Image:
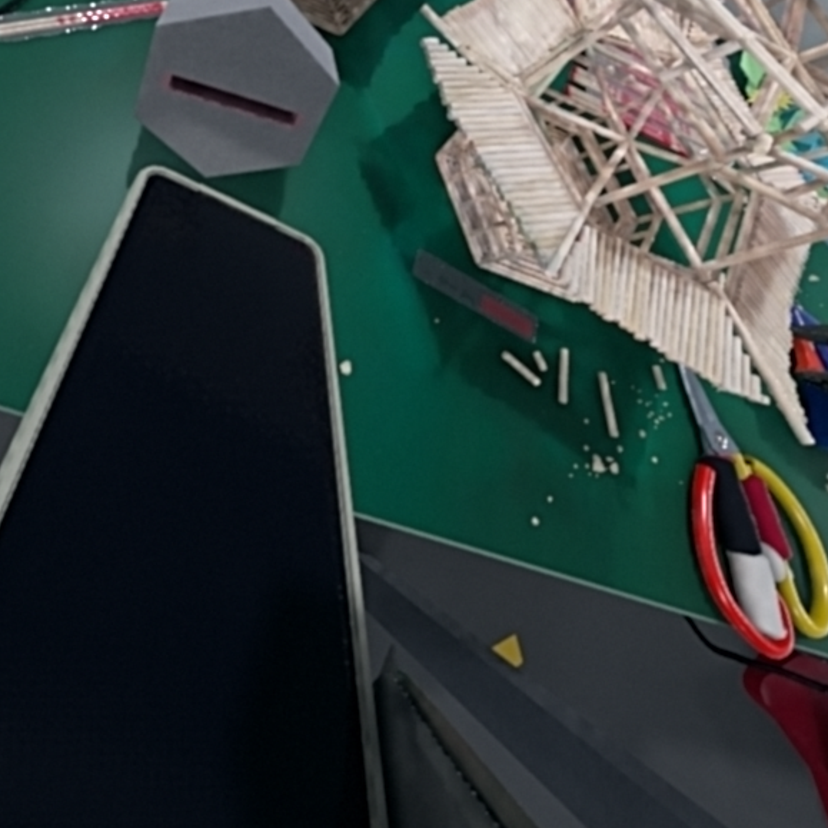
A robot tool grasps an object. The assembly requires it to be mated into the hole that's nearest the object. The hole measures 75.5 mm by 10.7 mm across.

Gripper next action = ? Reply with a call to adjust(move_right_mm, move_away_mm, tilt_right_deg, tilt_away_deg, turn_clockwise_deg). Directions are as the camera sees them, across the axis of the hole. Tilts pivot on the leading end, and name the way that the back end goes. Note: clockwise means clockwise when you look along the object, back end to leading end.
adjust(-5.2, 16.1, 1, 6, -11)
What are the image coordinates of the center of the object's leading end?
x=233, y=210
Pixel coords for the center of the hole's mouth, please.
x=234, y=101
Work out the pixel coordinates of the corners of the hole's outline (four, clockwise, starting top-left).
x=171, y=73, x=299, y=113, x=292, y=127, x=166, y=89
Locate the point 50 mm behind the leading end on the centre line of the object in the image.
x=218, y=321
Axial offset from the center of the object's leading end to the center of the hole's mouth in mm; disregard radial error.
102.9 mm
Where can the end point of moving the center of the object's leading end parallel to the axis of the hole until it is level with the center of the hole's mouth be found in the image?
x=246, y=78
